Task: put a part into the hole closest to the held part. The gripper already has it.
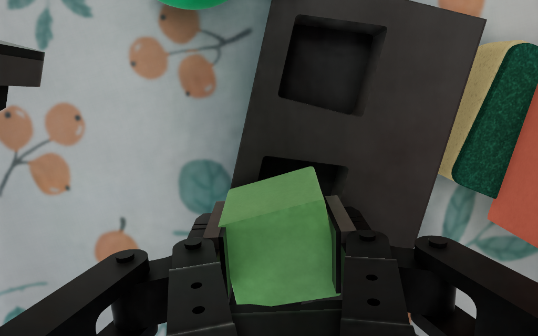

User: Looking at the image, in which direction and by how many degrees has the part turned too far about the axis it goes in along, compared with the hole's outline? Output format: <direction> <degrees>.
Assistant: counterclockwise 24.1
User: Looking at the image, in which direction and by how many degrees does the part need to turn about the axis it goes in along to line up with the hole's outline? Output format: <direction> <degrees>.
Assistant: clockwise 24.1
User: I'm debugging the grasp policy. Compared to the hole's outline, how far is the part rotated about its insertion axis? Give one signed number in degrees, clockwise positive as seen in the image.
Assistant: -24.1°
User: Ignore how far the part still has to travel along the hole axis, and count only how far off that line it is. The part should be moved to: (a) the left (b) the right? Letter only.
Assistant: b
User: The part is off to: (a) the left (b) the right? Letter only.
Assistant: a
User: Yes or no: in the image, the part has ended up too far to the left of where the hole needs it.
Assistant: Yes
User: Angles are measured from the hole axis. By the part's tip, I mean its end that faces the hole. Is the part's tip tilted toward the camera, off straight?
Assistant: Yes.
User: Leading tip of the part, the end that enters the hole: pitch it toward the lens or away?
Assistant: Away
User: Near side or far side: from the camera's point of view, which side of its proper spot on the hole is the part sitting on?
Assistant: Far side
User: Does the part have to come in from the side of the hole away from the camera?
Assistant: Yes
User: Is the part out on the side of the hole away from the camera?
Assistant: Yes
